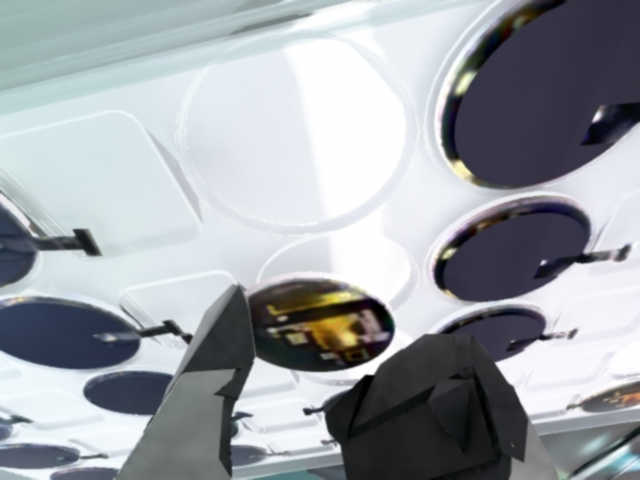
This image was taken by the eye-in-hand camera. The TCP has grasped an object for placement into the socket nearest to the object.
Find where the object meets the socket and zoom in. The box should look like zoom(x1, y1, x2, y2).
zoom(210, 80, 550, 420)
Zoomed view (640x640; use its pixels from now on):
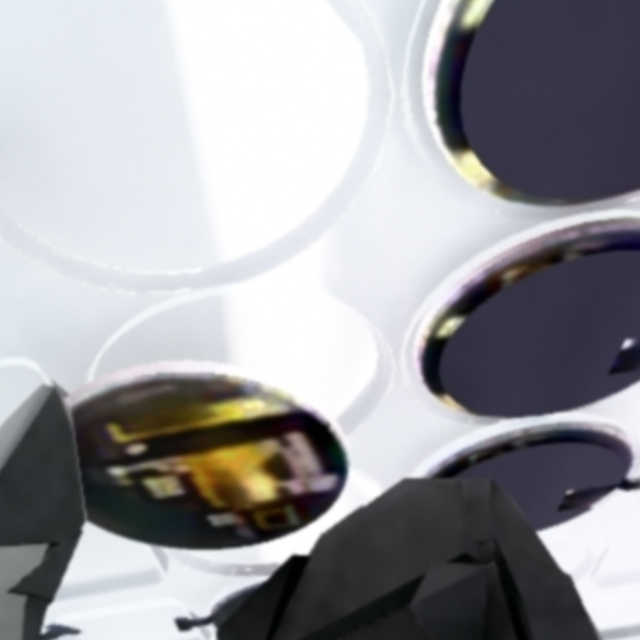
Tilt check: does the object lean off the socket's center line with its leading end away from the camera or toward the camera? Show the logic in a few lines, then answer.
Leading end at [194, 458]
10 mm back along its center line: [191, 518]
If it were straight, that would be at [199, 520]
The difference has a component of 2.2 px toward the camera
At about 3.25 px/mm, that's 2.2 / 3.25 = 0.7 mm
Its rear end leans asin(0.7 / 10) = 4° that way, so its leading end points away from the camera
Answer: Away
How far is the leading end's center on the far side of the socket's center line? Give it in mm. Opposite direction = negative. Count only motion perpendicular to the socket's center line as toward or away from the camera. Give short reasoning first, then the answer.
Leading end at [194, 458], socket at [238, 395]
Gap along the axis ≈ 11.4 mm
Pushed straight in, it lands at [189, 397]
Its miss has a component of 4.5 px toward the camera
Scale that way ≈ 3.57 px/mm
Offset = 4.5 / 3.57 = 1.3 mm
Answer: -1.3
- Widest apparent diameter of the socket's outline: 303 px
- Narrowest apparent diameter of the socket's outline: 175 px
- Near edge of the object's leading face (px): [180, 357]
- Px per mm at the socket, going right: 6.1
